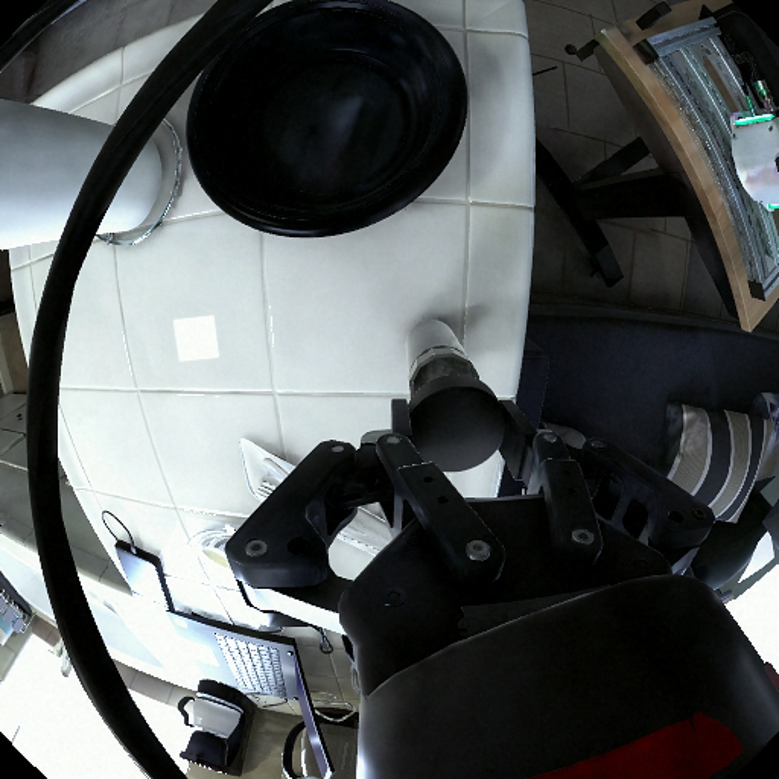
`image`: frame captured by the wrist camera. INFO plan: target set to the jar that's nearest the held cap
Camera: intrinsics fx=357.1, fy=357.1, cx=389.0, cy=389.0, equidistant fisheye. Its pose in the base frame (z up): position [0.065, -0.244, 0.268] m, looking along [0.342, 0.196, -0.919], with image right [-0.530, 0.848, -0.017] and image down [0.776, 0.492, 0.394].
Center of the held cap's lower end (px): [452, 418]
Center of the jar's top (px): [445, 387]
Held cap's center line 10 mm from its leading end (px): [456, 430]
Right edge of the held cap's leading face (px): [498, 403]
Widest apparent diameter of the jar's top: 71 px
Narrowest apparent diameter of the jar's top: 65 px
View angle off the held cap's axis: 33°
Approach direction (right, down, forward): [0.02, -0.39, 0.92]
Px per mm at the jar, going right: 1.8
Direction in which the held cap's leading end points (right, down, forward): [0.00, -0.46, 0.89]
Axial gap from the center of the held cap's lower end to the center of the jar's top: 33.1 mm
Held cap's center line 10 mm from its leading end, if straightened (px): [455, 428]
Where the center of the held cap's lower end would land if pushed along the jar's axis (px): [444, 390]
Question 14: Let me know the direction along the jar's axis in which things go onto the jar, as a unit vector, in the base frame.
[0.00, 0.00, -1.00]
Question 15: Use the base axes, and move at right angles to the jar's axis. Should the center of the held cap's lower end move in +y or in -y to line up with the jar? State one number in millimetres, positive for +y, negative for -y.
-0.5
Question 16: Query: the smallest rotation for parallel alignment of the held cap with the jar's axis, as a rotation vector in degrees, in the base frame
[3, -3, 0]
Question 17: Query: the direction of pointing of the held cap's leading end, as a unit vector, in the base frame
[-0.05, -0.05, -1.00]
